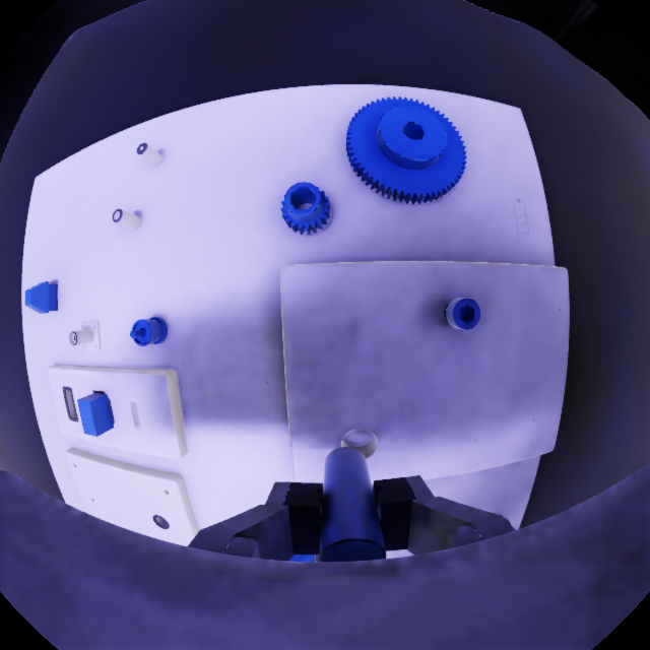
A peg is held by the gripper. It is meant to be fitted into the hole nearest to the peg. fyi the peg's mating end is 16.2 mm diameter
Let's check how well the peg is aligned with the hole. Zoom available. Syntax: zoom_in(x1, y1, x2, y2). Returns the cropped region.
zoom_in(240, 350, 500, 610)
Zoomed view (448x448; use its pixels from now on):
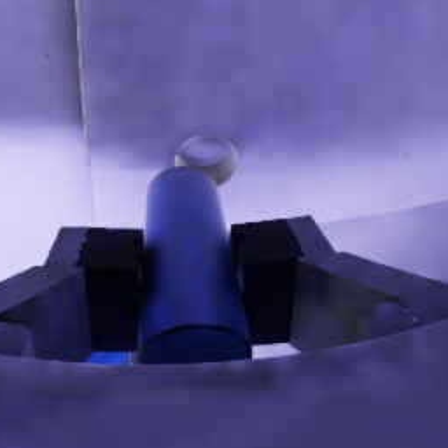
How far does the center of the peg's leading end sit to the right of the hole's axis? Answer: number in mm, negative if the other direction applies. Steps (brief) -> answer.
Leading end at x=182, y=196, hole at x=206, y=162
Gap along the axis ≈ 22.6 mm
Pushed straight in, it lands at x=180, y=153
Its miss has a component of 25.1 px to the left
Scale that way ≈ 3.77 px/mm
Offset = 25.1 / 3.77 = 6.7 mm
=> -6.7
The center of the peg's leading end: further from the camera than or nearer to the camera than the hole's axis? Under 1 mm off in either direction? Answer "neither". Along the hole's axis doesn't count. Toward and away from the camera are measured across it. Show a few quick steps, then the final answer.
Leading end at x=182, y=196, hole at x=206, y=162
Gap along the axis ≈ 22.6 mm
Pushed straight in, it lands at x=180, y=153
Its miss has a component of 12.4 px nearer to the camera
Scale that way ≈ 3.27 px/mm
Offset = 12.4 / 3.27 = 3.8 mm
=> nearer
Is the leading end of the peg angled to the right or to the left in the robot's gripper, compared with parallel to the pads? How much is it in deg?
0°
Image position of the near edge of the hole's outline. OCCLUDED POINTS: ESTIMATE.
x=203, y=134
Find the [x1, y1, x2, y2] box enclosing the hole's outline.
[174, 134, 237, 188]
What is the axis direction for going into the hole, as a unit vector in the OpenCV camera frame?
[0.04, -0.06, 1.00]
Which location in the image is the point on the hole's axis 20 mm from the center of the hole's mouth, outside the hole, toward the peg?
x=212, y=200
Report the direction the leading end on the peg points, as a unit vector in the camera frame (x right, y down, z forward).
[0.03, -0.05, 1.00]
